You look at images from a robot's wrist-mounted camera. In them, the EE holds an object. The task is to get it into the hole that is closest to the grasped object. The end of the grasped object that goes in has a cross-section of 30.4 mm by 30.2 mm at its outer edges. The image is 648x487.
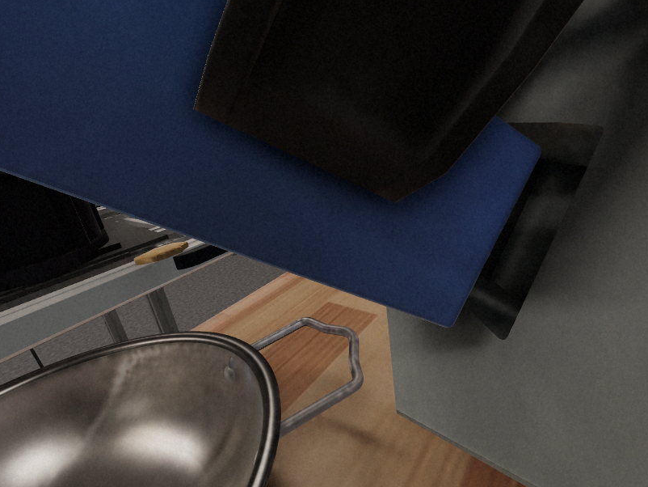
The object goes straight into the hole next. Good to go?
Not yet. Swing the object's tail end 6° down in the image and 3° closer to the camera, pivoting on its leading end. Move the object 4 mm up in the image. Then slide it straight in.

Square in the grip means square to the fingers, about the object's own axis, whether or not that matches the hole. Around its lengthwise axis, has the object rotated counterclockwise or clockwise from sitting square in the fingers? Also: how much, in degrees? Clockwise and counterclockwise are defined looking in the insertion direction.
counterclockwise, 1°
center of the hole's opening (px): (485, 209)
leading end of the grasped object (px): (453, 219)
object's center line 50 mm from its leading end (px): (159, 70)
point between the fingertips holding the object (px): (297, 162)
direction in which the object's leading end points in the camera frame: [0.84, 0.39, 0.37]
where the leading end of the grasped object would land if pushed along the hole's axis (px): (476, 228)
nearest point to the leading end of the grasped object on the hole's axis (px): (462, 200)
